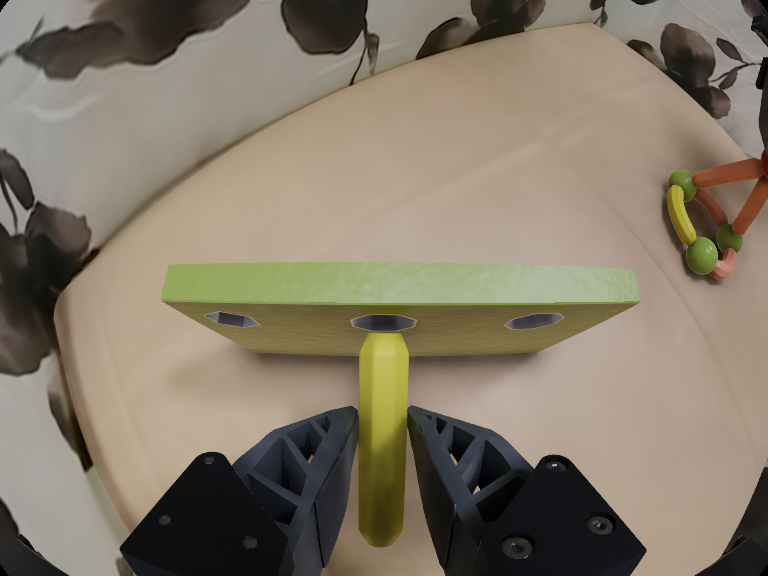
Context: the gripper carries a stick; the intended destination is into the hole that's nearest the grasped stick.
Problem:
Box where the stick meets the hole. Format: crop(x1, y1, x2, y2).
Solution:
crop(270, 300, 510, 540)
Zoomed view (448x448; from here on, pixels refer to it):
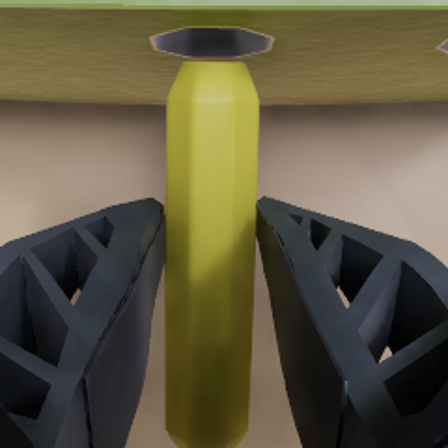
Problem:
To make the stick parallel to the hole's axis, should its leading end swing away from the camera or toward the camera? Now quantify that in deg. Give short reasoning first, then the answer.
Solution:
If it were straight, the stick would be seen about 77° from end-on
It's seen about 89° from end-on
Its tail end leans 89 - 77 = 12° away from the camera, so its leading end points toward the camera
Answer: Away, 12°
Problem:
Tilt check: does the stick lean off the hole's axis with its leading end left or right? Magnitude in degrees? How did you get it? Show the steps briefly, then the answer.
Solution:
Leading end at (213,61)
50 mm back along its center line: (208,308)
If it were straight, that would be at (212,323)
The difference has a component of 4.2 px left
At about 5.26 px/mm, that's 4.2 / 5.26 = 0.8 mm
Its tail end leans asin(0.8 / 50) = 1° that way, so its leading end points right
Answer: Right, 1°
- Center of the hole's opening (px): (212,44)
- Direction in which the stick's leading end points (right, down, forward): [0.02, -0.99, 0.16]
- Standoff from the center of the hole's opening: 3.0 mm
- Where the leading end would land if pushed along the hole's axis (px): (213,46)
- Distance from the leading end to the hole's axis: 2.1 mm
